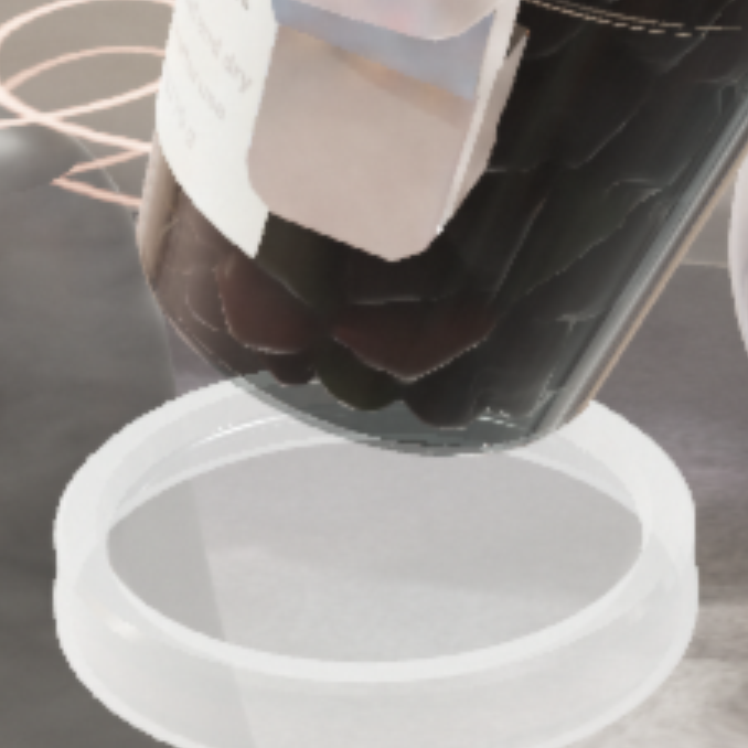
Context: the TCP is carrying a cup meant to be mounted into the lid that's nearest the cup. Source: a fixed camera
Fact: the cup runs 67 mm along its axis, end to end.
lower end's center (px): [368, 300]
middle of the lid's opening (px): [373, 506]
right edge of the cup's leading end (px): [596, 359]
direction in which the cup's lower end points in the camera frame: [-0.28, 0.69, 0.67]
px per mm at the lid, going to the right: 9.3
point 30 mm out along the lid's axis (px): [368, 254]
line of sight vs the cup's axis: 57°
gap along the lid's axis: 23.3 mm
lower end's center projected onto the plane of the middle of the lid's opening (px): [372, 493]
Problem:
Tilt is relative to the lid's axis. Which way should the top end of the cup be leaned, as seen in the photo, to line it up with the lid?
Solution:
Left
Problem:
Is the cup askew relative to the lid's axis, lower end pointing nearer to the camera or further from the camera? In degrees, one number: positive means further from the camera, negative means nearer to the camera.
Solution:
+8
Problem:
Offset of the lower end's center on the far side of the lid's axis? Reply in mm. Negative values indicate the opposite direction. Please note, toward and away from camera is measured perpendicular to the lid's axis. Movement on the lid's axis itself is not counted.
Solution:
+2.8
